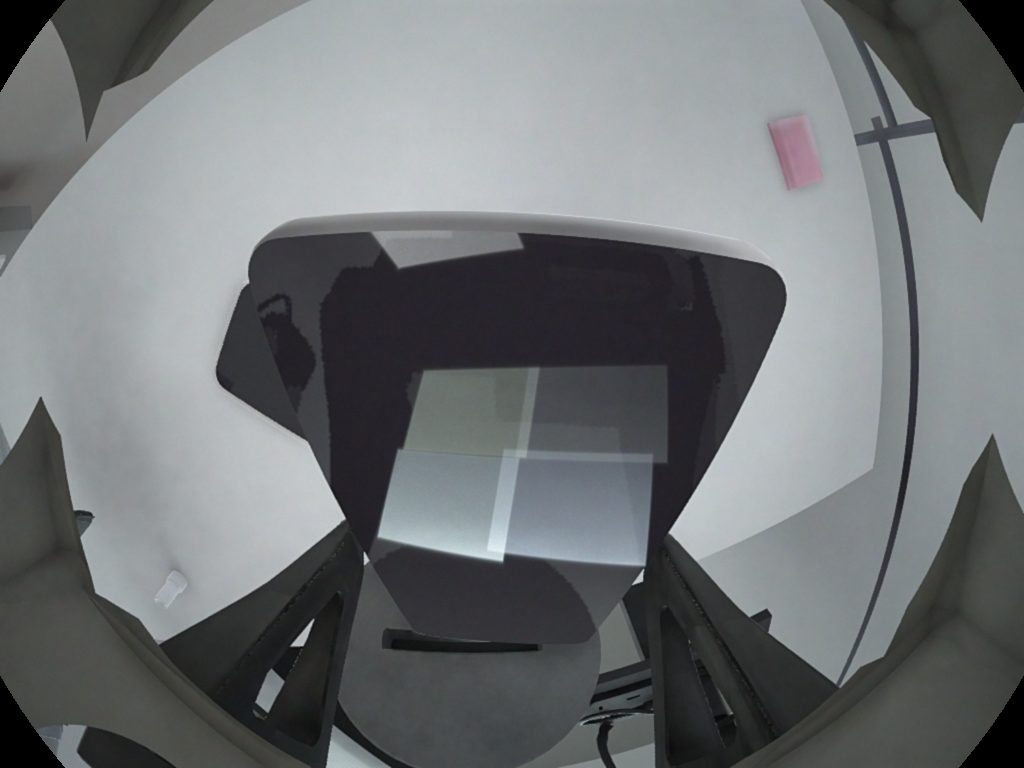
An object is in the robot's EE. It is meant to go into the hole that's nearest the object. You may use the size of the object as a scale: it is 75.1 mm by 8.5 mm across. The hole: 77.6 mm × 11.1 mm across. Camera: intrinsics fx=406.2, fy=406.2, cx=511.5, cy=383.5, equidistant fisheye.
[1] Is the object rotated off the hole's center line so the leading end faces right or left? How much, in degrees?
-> 1° right
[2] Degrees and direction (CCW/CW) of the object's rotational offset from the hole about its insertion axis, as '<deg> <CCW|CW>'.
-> 6 CW
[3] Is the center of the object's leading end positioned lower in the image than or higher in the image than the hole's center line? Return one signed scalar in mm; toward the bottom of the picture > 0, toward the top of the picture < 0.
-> 0.4
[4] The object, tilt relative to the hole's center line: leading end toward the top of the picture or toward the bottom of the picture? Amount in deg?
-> 1° up
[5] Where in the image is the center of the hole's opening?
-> (461, 642)
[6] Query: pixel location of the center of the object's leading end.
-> (500, 633)
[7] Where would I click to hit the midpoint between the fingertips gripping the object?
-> (504, 546)
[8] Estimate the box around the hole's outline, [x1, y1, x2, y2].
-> [381, 627, 543, 650]
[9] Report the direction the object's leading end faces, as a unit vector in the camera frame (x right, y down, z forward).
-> [-0.03, 0.76, 0.64]
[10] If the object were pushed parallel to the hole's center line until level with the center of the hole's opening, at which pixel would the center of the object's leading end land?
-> (500, 644)
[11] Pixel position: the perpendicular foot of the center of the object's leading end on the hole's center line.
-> (458, 630)
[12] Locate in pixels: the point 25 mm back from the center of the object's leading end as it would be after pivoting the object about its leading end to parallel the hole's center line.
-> (501, 616)
